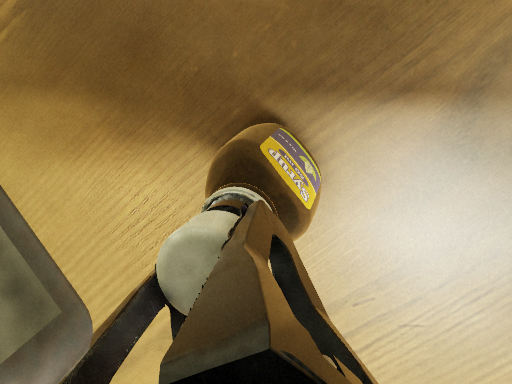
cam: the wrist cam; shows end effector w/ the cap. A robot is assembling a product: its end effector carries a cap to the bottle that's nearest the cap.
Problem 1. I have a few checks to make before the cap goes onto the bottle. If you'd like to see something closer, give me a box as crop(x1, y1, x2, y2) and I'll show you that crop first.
crop(140, 180, 340, 380)
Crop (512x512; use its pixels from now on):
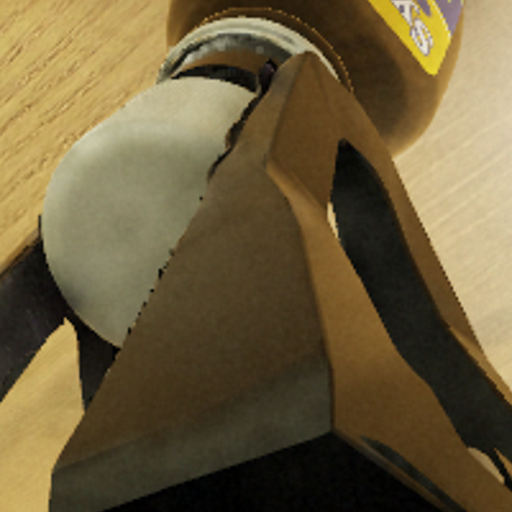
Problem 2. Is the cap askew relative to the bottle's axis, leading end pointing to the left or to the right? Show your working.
Leading end at [207, 195]
10 mm back along its center line: [175, 226]
If it were straight, that would be at [180, 233]
The difference has a component of 4.6 px to the left
At about 8.47 px/mm, that's 4.6 / 8.47 = 0.5 mm
Its rear end leans asin(0.5 / 10) = 3° that way, so its leading end points to the right
So: Right
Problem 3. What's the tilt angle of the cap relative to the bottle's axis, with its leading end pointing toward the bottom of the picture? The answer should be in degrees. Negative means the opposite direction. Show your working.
Leading end at [207, 195]
10 mm back along its center line: [175, 226]
If it were straight, that would be at [180, 233]
The difference has a component of 6.2 px toward the top of the picture
At about 7.97 px/mm, that's 6.2 / 7.97 = 0.8 mm
Its rear end leans asin(0.8 / 10) = 5° that way, so its leading end points toward the bottom of the picture
So: 5
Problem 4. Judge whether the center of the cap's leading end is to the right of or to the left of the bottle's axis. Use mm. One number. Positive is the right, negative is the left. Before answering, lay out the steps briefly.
Leading end at [207, 195], bottle at [222, 150]
Gap along the axis ≈ 19.7 mm
Pushed straight on, it lands at [251, 133]
Its miss has a component of 28.9 px to the right
Scale that way ≈ 7.11 px/mm
Offset = 28.9 / 7.11 = 4.1 mm
So: 4.1
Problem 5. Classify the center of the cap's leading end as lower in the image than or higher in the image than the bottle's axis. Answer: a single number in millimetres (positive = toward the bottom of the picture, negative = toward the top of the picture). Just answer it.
-2.8
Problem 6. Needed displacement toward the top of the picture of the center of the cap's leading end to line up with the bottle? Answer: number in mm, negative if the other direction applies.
-2.8
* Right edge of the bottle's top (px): [310, 158]
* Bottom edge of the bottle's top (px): [224, 230]
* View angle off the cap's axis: 29°
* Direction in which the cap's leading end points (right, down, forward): [0.29, -0.23, 0.93]
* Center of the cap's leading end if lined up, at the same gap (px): [175, 213]
